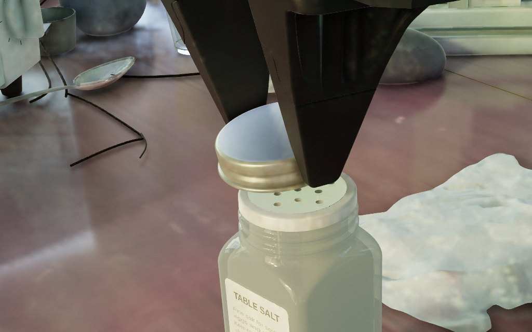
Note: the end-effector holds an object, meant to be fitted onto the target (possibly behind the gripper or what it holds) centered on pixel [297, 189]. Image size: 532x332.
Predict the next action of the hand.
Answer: Tilt the object's top 8 degrees to the right and 4 degrees further from the camera, pivoting on its bottom. Shift the object 3.8 mm to the right and 5.6 mm nearer to the camera. Then push it straight on.
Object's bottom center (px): (284, 157)
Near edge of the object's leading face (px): (286, 192)
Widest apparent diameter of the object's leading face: 135 px
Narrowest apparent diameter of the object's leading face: 66 px
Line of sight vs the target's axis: 62 degrees
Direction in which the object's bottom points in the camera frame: [0.20, 0.85, 0.49]
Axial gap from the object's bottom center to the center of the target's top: 9.2 mm
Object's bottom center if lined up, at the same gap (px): (296, 164)
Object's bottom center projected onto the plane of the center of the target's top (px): (285, 181)
